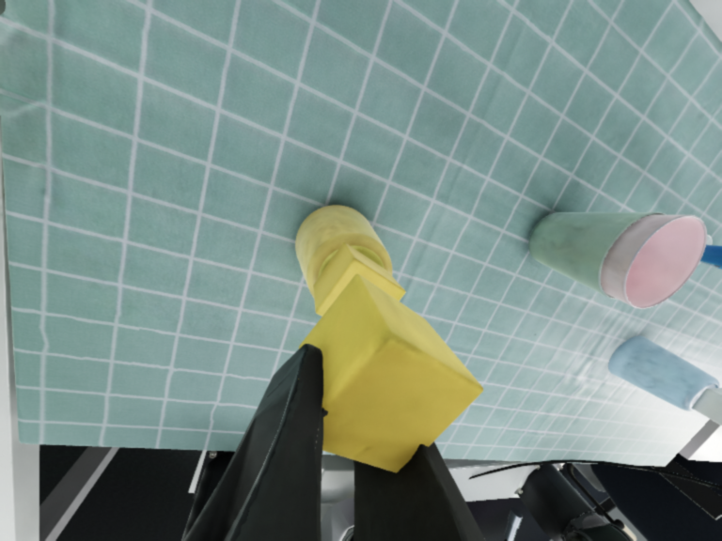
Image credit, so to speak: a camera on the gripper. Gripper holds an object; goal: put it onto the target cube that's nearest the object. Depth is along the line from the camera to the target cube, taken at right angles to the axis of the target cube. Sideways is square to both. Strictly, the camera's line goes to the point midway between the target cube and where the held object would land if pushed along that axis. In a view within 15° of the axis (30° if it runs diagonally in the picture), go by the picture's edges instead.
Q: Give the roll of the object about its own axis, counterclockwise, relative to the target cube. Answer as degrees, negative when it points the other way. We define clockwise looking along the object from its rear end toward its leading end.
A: -2.1
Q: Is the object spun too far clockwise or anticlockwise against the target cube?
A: clockwise
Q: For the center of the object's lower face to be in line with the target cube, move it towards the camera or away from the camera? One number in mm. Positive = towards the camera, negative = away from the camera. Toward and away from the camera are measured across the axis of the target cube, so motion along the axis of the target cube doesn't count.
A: -7.9
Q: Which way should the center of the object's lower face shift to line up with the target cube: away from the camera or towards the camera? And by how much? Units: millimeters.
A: away, 7.9 mm
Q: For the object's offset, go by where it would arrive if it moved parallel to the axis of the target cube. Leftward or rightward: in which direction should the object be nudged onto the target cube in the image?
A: Rightward
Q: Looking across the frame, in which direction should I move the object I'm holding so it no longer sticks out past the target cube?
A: To the right.
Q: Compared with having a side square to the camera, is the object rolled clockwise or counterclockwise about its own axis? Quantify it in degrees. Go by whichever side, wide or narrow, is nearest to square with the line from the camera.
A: counterclockwise, 33.5°
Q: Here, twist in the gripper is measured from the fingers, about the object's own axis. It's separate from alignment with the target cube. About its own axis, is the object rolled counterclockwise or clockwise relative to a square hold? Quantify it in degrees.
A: clockwise, 1.3°
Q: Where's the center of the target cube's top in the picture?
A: [362, 302]
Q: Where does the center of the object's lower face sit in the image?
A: [364, 332]
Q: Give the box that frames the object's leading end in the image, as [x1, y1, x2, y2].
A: [297, 271, 425, 381]
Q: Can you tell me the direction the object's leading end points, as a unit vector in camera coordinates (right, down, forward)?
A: [-0.21, -0.35, 0.91]
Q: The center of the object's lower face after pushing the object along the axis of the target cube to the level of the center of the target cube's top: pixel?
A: [348, 293]
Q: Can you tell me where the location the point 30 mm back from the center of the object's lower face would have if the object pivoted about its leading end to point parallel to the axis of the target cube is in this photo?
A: [390, 398]
